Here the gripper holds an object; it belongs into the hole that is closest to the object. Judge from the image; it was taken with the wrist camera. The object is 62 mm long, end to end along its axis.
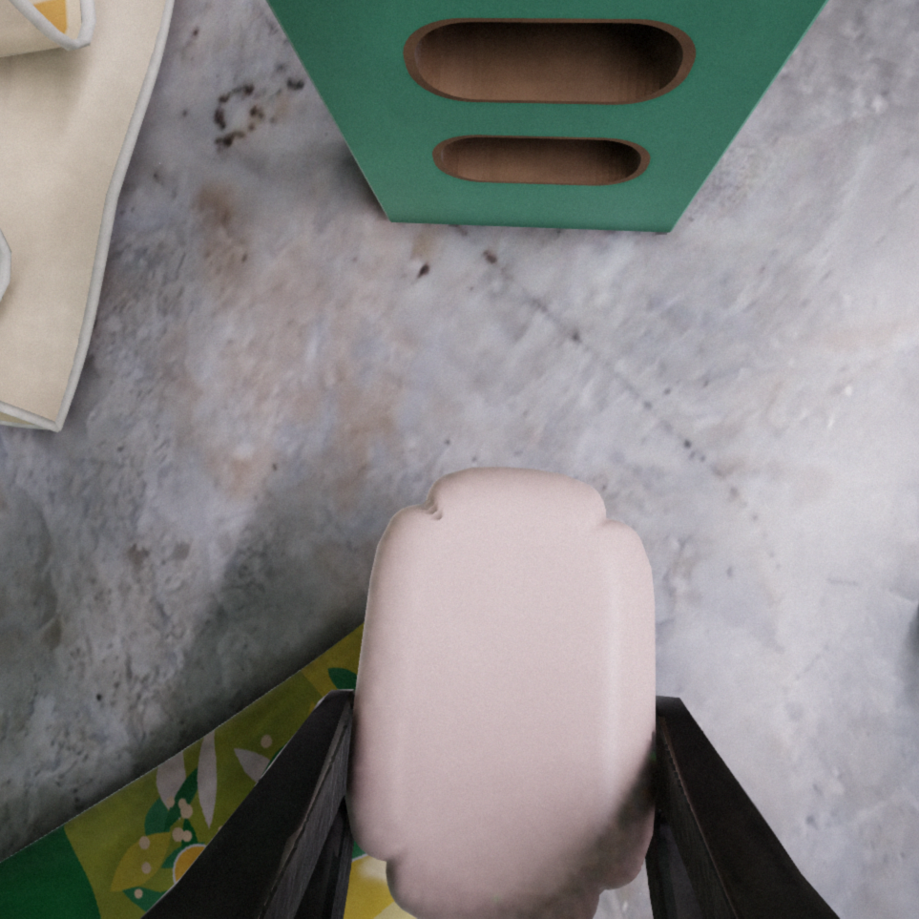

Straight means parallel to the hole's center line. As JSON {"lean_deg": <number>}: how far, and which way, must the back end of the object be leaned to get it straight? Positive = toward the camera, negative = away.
{"lean_deg": -18}
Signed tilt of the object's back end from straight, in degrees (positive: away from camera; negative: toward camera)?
-18°
